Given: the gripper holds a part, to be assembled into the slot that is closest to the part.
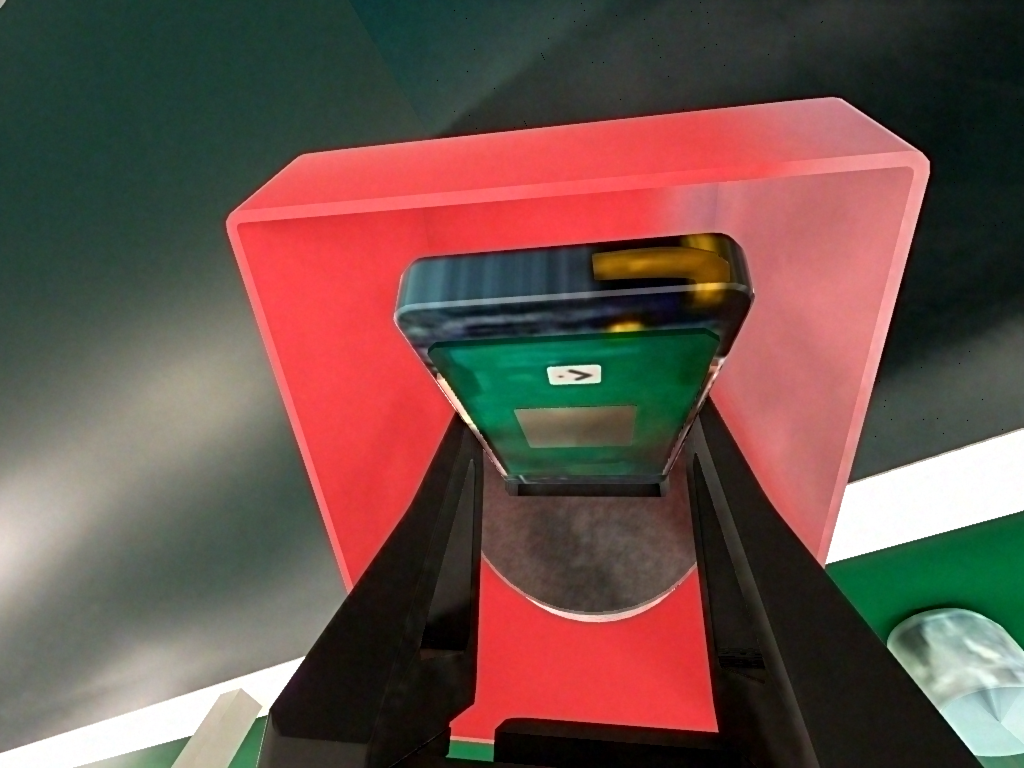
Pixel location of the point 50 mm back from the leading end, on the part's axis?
(577, 417)
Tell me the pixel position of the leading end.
(583, 469)
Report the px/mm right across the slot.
2.7
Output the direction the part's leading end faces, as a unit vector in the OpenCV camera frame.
[0.16, 0.43, 0.89]
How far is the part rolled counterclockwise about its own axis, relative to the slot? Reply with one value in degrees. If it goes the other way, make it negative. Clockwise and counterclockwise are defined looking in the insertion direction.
0
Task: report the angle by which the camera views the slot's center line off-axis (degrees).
19°
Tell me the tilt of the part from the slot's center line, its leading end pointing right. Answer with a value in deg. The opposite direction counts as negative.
0
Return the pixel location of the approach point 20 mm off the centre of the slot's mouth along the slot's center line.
(582, 453)
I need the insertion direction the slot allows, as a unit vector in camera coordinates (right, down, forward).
[0.17, 0.49, 0.86]
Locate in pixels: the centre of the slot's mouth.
(584, 473)
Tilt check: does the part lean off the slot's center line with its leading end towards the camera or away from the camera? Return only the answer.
Away
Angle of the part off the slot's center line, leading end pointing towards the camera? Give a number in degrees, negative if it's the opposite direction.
-4
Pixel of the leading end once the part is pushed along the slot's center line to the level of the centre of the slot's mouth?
(584, 474)
